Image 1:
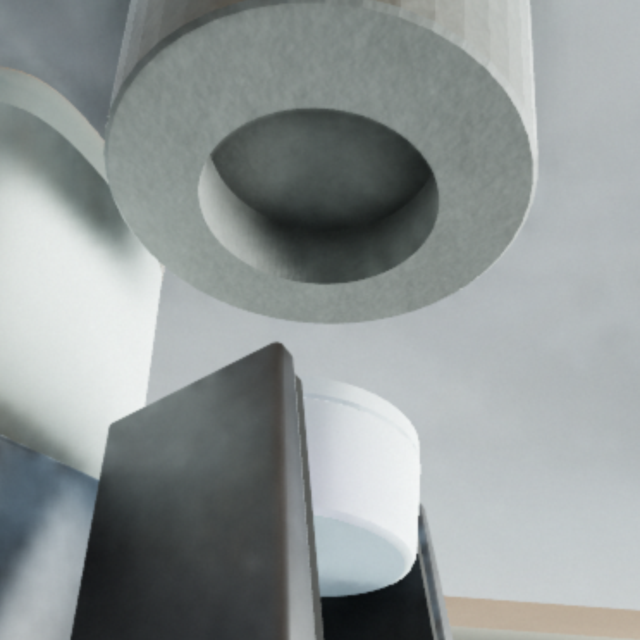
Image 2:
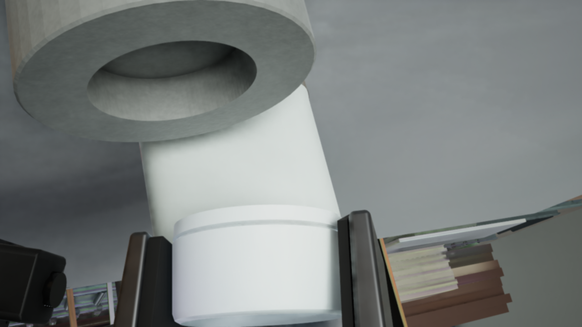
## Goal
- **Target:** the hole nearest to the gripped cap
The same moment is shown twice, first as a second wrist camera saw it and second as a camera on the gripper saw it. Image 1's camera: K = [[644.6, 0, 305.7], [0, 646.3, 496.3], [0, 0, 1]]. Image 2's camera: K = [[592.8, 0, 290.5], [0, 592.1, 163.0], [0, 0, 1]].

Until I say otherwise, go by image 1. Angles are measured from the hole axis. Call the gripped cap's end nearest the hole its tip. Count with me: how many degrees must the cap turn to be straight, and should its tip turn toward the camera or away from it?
10 degrees, toward the camera.
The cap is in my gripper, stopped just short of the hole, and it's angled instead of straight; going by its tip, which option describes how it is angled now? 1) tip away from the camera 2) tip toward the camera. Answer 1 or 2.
1
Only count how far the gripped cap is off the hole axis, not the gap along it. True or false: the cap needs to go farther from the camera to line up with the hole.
False
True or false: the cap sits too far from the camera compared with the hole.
True
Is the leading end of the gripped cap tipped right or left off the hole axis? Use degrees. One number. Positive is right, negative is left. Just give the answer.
+2
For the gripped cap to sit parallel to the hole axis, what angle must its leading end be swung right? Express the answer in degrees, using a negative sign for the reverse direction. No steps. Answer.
-2
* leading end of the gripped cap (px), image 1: (305, 445)
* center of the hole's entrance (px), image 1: (318, 211)
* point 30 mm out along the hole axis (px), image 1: (306, 376)
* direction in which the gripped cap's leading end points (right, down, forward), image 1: [0.10, -0.89, 0.45]
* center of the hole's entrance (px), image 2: (174, 85)
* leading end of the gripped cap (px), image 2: (259, 226)
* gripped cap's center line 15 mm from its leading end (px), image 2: (261, 294)
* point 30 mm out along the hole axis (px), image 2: (197, 208)
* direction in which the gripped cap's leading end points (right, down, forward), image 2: [-0.05, -0.95, 0.32]
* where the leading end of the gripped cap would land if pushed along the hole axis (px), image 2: (227, 81)
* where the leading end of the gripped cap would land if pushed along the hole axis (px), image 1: (318, 261)
